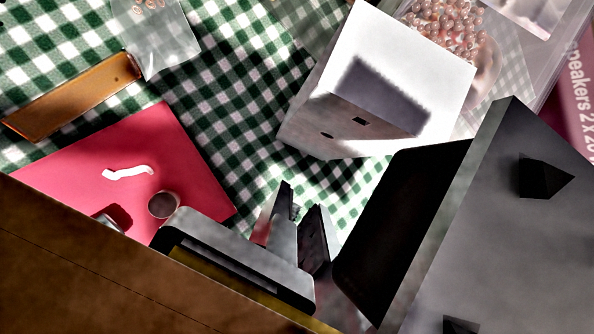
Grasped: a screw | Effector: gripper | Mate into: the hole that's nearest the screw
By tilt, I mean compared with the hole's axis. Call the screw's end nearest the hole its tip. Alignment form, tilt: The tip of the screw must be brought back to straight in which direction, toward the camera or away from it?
The tip must be brought back 7° away from the camera.

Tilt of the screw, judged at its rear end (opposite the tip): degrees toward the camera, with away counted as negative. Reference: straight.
-7°

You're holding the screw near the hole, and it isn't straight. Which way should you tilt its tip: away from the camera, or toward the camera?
away
